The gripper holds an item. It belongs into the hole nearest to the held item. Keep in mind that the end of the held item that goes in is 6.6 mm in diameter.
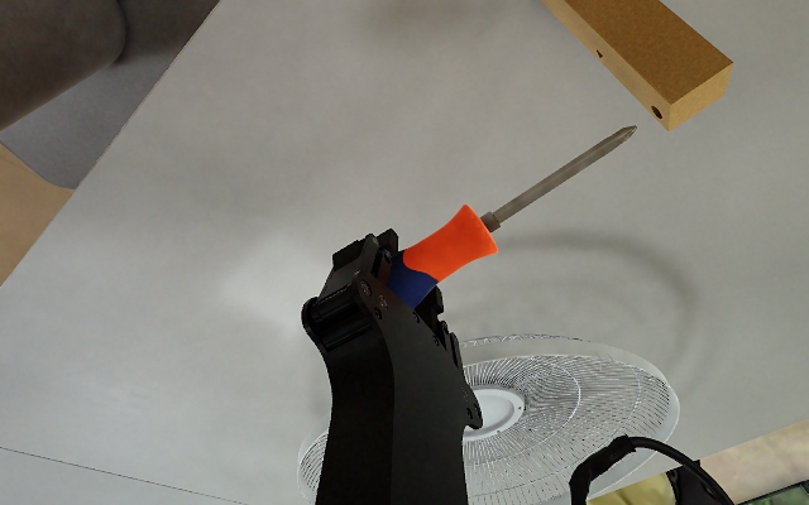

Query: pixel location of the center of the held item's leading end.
(635, 126)
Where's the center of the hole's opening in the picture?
(656, 112)
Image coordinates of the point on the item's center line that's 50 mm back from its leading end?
(540, 189)
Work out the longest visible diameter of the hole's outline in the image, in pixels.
17 px
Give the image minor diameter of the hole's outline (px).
5 px
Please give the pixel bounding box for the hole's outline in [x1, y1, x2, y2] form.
[651, 105, 662, 119]
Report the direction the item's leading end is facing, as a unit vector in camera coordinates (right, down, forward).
[0.81, -0.55, -0.19]
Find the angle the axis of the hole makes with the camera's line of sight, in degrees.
75°
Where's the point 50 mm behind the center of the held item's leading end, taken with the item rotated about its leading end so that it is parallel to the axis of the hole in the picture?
(540, 191)
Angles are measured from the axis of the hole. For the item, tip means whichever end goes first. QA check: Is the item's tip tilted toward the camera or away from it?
The tip is tilted 9° away from the camera.
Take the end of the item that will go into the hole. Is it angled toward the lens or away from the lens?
Away from the lens
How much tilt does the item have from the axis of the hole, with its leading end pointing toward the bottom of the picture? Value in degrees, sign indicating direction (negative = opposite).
1
